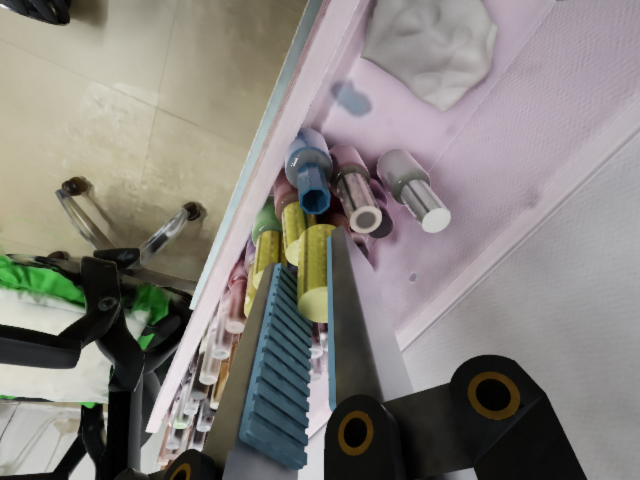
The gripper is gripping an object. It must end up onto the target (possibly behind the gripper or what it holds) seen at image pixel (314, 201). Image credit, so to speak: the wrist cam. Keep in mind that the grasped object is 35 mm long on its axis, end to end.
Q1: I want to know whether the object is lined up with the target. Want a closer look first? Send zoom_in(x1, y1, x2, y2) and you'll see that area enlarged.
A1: zoom_in(240, 140, 410, 310)
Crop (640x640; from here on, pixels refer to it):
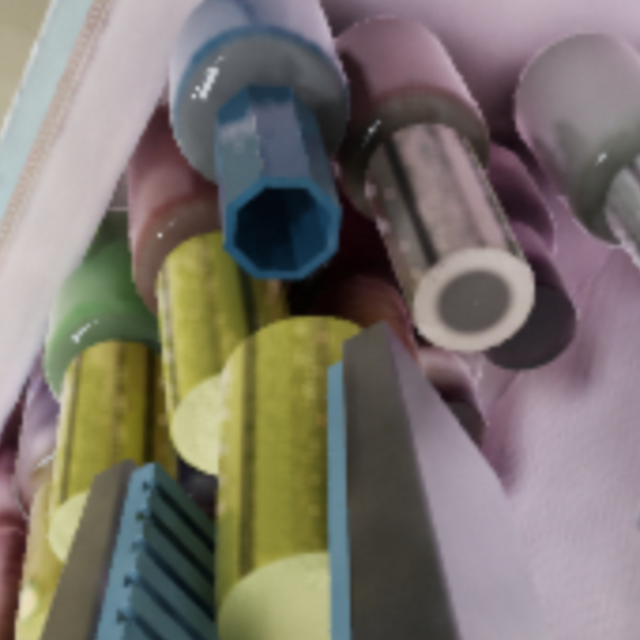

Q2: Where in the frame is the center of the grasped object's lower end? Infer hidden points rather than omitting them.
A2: (310, 385)

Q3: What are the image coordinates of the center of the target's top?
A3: (282, 229)

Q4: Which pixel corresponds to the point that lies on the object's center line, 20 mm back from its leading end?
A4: (318, 509)

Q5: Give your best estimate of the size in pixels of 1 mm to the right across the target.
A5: 7.6

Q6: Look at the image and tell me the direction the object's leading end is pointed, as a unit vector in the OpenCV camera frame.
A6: [-0.03, -0.63, 0.77]

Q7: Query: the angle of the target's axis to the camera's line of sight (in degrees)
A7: 29

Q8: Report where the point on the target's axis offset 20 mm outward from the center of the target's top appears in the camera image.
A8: (296, 311)

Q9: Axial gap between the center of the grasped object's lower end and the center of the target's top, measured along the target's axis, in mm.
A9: 25.9 mm

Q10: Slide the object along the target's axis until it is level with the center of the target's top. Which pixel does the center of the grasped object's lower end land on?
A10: (290, 273)

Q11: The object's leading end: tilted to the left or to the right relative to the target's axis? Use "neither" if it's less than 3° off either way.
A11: Right

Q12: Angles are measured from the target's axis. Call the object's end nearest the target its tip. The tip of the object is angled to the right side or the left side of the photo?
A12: It is angled to the right side.

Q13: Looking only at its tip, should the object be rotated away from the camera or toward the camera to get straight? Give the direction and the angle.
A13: Away from the camera, 3°

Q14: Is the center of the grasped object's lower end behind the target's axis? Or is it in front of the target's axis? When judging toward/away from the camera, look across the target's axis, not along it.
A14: Behind

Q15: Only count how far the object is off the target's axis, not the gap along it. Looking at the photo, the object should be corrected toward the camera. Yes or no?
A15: Yes
